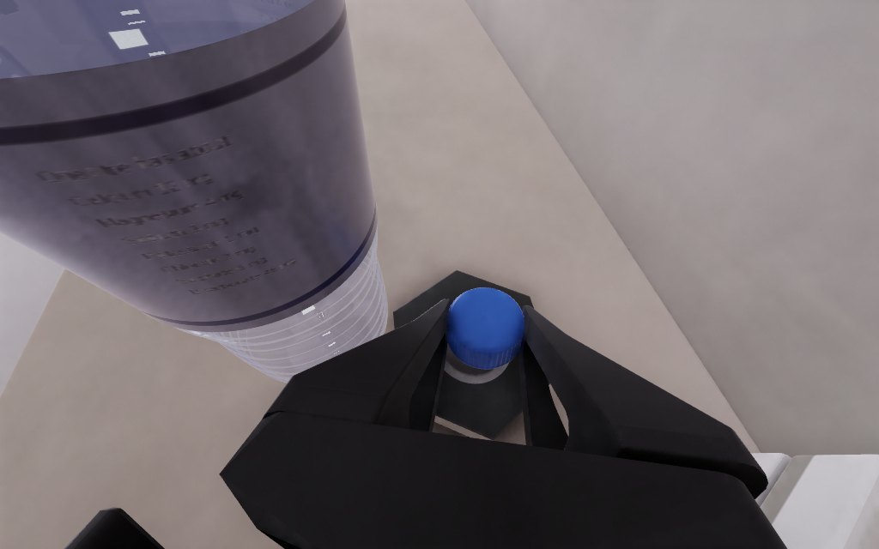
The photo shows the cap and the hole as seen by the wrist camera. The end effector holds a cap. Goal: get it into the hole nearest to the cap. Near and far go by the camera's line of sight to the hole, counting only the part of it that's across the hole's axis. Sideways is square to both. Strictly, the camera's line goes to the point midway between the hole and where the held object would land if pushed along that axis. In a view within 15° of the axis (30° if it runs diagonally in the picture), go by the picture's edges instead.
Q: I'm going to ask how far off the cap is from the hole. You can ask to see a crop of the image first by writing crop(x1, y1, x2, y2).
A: crop(420, 260, 580, 420)
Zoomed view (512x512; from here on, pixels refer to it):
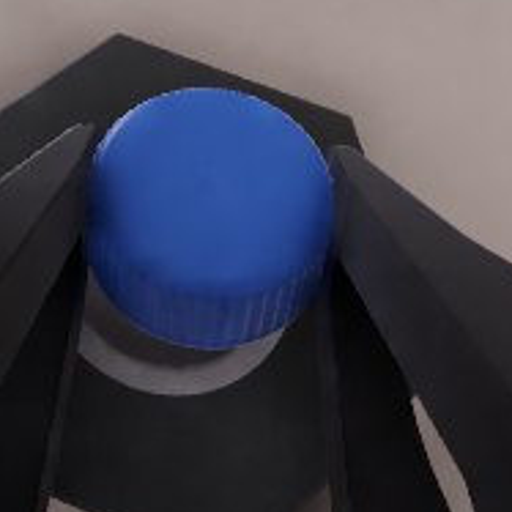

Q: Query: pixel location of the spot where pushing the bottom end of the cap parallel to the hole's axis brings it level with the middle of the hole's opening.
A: (174, 290)

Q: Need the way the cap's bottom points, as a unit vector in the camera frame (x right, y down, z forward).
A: [0.05, 0.63, 0.77]

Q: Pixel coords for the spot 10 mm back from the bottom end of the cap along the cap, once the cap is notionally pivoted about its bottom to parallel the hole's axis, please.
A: (220, 205)

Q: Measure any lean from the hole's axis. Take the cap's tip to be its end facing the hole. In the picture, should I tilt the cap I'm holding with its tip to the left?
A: Yes

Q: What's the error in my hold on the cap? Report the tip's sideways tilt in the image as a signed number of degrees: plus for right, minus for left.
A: 10°

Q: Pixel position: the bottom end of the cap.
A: (203, 236)

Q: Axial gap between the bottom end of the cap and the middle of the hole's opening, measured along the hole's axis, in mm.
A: 22 mm

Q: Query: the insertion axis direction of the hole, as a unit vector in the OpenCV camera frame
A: [-0.07, 0.52, 0.85]

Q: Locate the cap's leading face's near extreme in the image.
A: (151, 336)

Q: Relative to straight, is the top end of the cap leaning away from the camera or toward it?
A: It leans 3 degrees away from the camera.

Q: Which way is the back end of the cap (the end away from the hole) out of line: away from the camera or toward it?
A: Away from the camera

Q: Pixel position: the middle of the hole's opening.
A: (167, 262)

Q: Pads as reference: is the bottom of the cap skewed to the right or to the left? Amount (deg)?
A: 0°

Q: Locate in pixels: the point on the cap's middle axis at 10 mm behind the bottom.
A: (208, 195)

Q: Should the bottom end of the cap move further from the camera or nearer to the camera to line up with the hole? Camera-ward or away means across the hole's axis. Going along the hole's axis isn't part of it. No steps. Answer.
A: further
